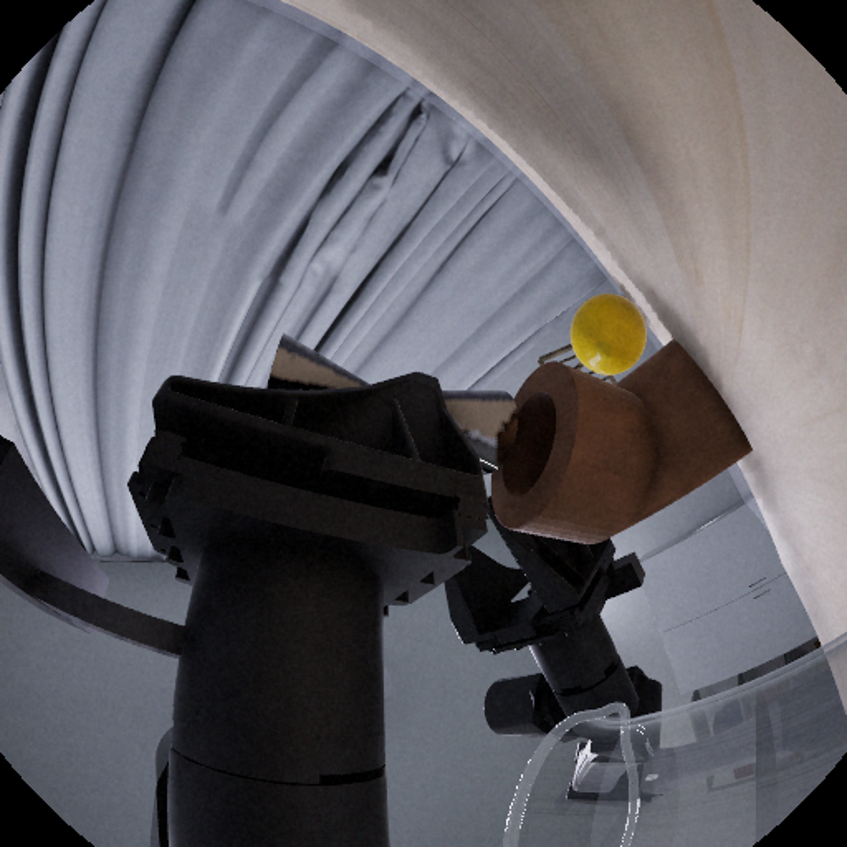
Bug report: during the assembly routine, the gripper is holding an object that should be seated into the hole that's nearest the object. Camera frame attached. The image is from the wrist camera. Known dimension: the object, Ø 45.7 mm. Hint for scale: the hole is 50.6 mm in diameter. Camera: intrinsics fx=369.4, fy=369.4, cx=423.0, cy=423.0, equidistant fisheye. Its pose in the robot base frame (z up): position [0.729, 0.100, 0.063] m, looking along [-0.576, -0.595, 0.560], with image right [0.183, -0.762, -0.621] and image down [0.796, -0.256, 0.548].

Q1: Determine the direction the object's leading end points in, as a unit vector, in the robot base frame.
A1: [0.13, -0.96, -0.23]
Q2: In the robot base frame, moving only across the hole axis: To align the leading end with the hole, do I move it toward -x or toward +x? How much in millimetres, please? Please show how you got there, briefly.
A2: Move toward the bottom of the picture ≈ 0.4 mm, along [0.69, -0.05, 0.72]
Move away from the viewer ≈ -29.2 mm, along [-0.65, -0.47, 0.60]
x: 0.4 × 0.69 + -29.2 × -0.65 = 19.3 mm
=> +x, 19.3 mm
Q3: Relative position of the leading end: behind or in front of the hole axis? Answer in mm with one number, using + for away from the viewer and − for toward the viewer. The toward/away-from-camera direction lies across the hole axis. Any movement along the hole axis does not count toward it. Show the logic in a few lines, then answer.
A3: Leading end at [491, 432], hole at [526, 443]
Gap along the axis ≈ 8.2 mm
Pushed straight in, it lands at [505, 436]
Its miss has a component of 22.2 px away from the viewer
Scale that way ≈ 0.76 px/mm
Offset = 22.2 / 0.76 = 29.2 mm
=> 29.2
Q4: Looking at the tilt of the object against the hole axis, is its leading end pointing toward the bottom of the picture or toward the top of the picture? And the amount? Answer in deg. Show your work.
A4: Leading end at [491, 432]
50 mm back along its center line: [405, 409]
If it were straight, that would be at [401, 405]
The difference has a component of 2.9 px toward the bottom of the picture
At about 2.03 px/mm, that's 2.9 / 2.03 = 1.4 mm
Its tail end leans asin(1.4 / 50) = 2° that way, so its leading end points toward the top of the picture
=> Up, 2°
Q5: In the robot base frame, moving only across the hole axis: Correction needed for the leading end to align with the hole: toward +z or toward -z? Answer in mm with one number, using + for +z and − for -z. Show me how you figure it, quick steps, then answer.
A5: Move toward the bottom of the picture ≈ 0.4 mm, along [0.69, -0.05, 0.72]
Move away from the viewer ≈ -29.2 mm, along [-0.65, -0.47, 0.60]
z: 0.4 × 0.72 + -29.2 × 0.6 = -17.2 mm
=> -17.2
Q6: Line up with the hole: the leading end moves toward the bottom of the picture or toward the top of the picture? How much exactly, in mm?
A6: Down, 0.4 mm
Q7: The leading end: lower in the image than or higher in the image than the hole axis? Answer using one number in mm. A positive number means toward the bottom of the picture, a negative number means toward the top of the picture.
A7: -0.4
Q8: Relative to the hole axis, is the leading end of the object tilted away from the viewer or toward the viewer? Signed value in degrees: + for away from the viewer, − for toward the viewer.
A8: 13
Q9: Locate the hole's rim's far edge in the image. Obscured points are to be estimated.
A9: [507, 437]
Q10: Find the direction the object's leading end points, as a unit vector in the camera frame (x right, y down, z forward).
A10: [0.90, 0.23, 0.37]
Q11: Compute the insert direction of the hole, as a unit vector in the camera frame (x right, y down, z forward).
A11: [0.95, 0.28, 0.14]
